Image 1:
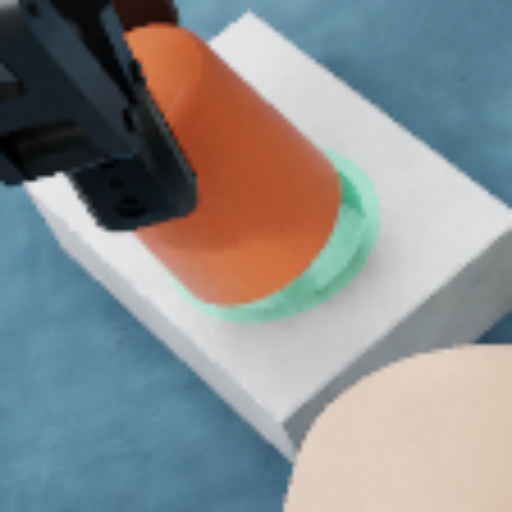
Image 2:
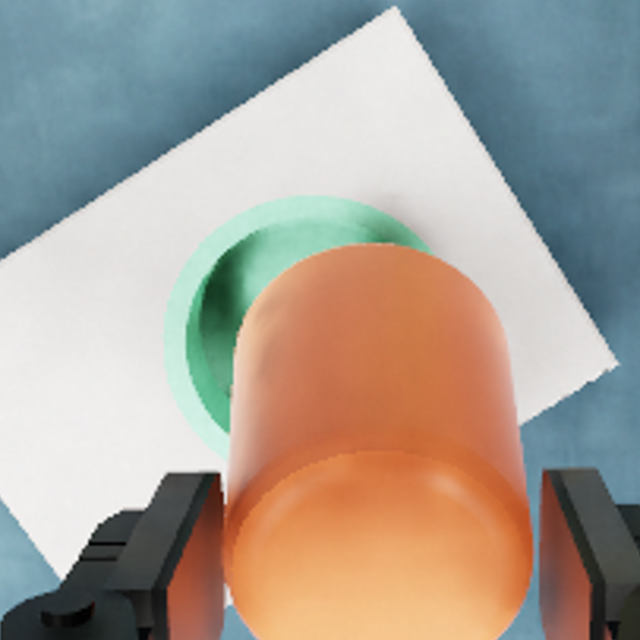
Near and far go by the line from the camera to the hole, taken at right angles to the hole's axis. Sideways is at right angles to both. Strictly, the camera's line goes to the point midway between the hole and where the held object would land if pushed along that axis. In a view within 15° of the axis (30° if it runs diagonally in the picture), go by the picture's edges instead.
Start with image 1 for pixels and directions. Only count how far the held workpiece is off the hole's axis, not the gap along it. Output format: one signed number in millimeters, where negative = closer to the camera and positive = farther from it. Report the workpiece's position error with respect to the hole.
-10.4
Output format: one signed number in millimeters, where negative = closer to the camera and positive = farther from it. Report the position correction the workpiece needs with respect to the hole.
10.4
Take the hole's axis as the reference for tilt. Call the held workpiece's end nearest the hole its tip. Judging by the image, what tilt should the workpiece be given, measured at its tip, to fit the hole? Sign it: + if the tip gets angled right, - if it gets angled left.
-14°
